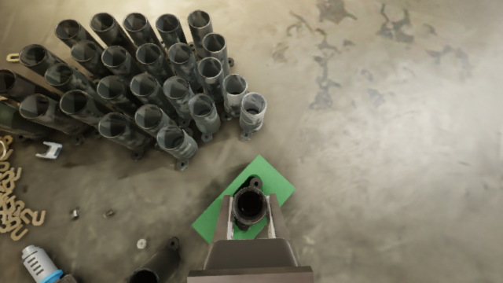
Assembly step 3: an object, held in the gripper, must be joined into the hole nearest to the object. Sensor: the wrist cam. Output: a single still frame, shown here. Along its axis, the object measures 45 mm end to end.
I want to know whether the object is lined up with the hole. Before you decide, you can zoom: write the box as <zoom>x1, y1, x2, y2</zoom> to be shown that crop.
<zoom>200, 150, 300, 250</zoom>
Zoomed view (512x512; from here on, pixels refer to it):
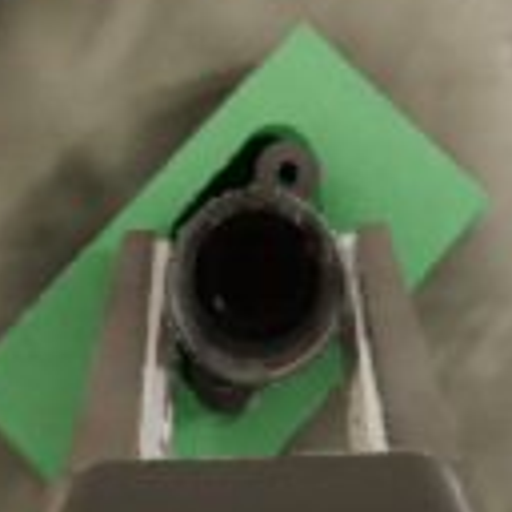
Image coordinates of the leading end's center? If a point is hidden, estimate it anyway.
(257, 271)
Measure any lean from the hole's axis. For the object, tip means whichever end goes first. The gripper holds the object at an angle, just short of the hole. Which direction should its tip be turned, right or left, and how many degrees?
Left, 3 degrees
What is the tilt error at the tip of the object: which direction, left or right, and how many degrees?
Right, 3°
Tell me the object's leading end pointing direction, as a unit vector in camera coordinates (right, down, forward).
[0.00, 0.27, 0.96]
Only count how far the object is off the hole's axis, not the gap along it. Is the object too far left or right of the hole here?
right
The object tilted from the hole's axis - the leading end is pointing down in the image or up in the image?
down
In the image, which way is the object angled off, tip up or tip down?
Tip down
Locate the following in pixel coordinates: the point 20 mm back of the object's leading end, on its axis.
(256, 276)
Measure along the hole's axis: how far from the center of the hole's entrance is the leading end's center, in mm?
Unclear when looking along the axis: about 0 to 17 mm. A side view would settle it.
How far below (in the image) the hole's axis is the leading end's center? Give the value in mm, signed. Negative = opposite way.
0.1
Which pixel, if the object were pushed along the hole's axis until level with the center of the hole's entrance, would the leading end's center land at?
(256, 270)
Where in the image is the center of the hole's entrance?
(246, 270)
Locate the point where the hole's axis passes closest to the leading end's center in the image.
(247, 271)
